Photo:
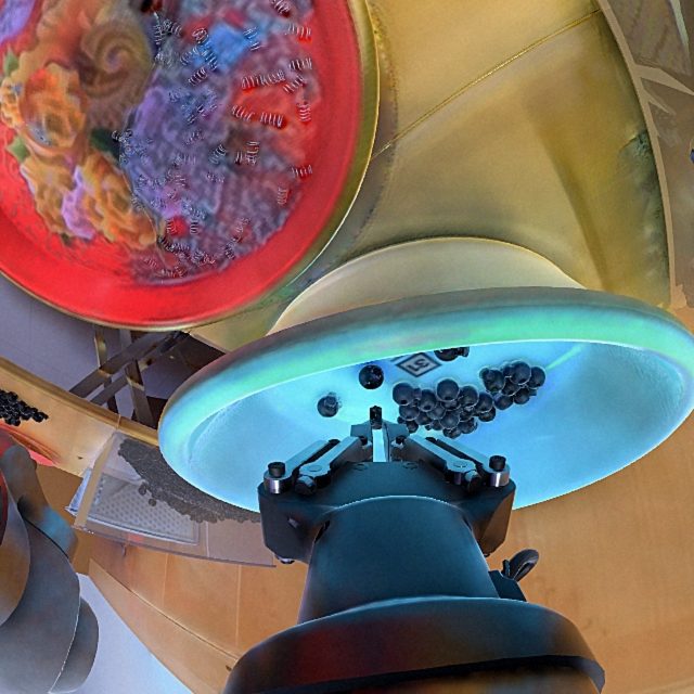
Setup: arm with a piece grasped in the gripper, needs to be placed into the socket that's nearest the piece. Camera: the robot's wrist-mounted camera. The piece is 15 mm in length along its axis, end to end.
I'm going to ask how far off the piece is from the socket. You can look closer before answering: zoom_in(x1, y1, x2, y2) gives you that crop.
zoom_in(320, 360, 430, 470)
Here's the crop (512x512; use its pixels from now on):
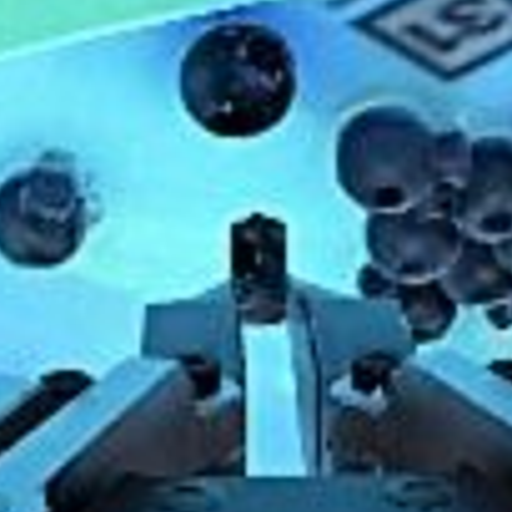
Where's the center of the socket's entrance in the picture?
(239, 119)
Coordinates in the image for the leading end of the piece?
(257, 216)
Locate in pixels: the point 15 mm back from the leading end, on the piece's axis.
(260, 312)
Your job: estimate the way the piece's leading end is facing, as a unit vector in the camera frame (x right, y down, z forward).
[0.01, -0.81, 0.59]
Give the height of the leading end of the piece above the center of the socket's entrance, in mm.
14.6 mm
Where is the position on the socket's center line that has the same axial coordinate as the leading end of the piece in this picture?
(242, 208)
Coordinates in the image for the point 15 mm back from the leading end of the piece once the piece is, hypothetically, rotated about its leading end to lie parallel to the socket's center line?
(261, 311)
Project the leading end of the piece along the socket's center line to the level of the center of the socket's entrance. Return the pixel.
(253, 127)
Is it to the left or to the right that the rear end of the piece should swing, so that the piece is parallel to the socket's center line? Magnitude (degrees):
0°
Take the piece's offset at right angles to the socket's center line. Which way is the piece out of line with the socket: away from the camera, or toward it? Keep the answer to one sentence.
It is out of line away from the camera.
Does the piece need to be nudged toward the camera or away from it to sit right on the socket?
Toward it
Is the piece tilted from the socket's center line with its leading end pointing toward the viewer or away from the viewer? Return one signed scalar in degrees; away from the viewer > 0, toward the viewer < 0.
0
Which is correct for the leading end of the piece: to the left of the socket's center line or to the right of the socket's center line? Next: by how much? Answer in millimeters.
right, 2.0 mm
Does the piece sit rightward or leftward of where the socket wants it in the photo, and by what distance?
Rightward, 2.0 mm
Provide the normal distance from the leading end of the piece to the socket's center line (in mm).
3.2 mm
